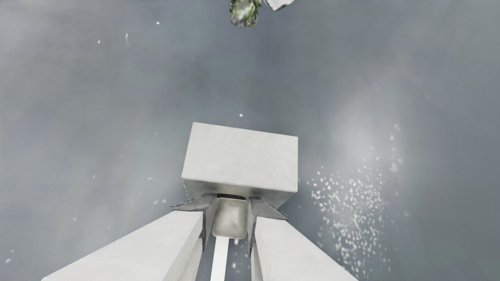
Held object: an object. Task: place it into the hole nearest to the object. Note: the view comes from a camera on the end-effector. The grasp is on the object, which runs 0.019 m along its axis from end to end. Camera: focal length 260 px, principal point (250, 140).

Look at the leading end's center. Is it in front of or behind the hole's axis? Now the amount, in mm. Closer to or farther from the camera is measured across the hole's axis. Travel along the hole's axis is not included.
in front, 0.3 mm

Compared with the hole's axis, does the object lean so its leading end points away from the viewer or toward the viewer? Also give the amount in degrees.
away, 6°

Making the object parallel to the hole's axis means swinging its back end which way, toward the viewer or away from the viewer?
away

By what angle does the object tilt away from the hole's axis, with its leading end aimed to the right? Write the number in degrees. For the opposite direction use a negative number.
-1
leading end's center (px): (232, 199)
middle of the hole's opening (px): (229, 197)
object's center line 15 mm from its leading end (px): (229, 228)
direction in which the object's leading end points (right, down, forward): [0.06, -0.84, 0.54]
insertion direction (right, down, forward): [0.09, -0.89, 0.45]
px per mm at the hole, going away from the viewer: 0.5
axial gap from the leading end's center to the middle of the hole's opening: 1.4 mm
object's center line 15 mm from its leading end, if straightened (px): (229, 229)
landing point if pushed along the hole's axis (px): (233, 197)
